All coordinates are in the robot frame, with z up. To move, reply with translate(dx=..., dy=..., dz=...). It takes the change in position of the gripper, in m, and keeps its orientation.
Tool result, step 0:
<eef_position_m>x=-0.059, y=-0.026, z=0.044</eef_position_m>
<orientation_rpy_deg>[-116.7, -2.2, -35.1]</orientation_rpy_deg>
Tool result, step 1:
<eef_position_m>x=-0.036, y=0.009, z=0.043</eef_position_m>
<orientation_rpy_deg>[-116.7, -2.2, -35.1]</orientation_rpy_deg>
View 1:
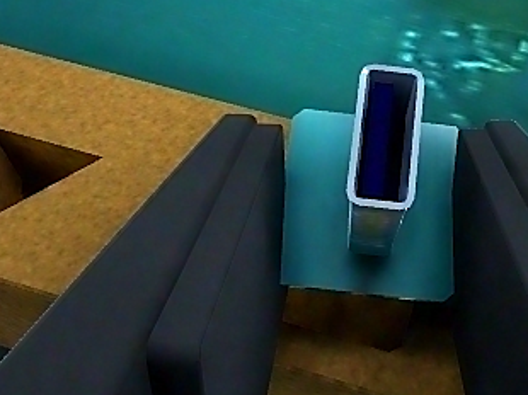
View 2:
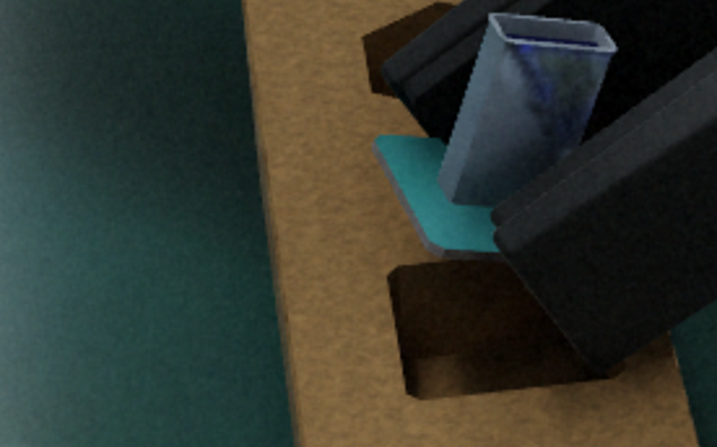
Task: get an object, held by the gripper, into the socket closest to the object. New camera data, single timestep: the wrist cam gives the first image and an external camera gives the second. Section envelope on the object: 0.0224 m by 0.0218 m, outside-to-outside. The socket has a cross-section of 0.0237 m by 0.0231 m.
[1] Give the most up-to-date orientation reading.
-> [-116.7, -2.2, -35.1]
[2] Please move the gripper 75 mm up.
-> translate(dx=0.000, dy=0.000, dz=0.075)
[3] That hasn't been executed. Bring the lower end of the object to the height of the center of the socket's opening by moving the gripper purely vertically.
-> translate(dx=0.000, dy=0.000, dz=-0.012)
